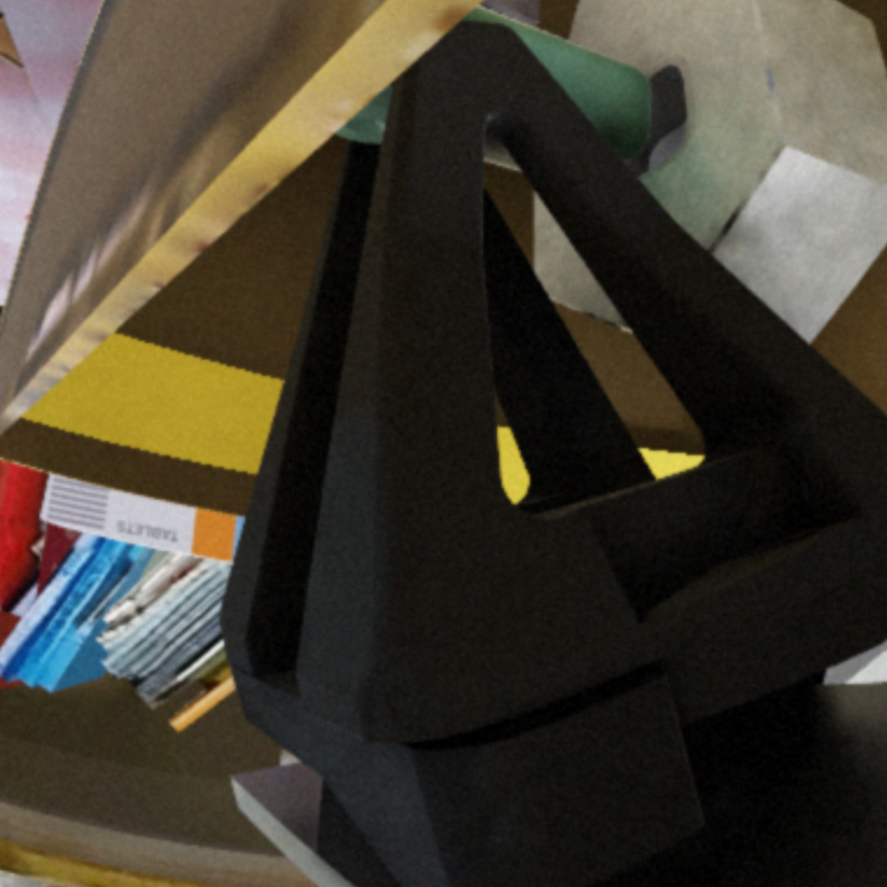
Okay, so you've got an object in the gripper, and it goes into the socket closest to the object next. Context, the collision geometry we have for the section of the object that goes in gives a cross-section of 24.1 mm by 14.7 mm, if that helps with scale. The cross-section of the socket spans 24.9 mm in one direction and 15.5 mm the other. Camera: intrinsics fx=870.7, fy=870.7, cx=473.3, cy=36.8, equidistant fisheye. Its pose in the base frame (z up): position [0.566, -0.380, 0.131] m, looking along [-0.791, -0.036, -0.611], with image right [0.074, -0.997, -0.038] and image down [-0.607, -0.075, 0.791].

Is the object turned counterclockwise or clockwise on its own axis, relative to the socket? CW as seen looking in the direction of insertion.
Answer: clockwise
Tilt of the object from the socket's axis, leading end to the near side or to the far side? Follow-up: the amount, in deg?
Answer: 0°
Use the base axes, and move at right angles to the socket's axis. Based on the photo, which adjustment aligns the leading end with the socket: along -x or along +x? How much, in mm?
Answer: +x, 2 mm
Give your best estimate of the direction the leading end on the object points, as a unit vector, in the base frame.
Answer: [-0.42, -0.91, 0.00]
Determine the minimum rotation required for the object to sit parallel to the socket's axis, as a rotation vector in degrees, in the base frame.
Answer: [0, 0, 0]
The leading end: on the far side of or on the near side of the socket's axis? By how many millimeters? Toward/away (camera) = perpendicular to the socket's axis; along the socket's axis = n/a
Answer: far side, 2 mm
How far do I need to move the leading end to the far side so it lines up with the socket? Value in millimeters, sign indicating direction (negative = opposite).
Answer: -2
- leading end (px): (615, 134)
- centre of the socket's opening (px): (632, 134)
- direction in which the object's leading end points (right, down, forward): [0.87, 0.32, 0.37]
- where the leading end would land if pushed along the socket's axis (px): (625, 137)
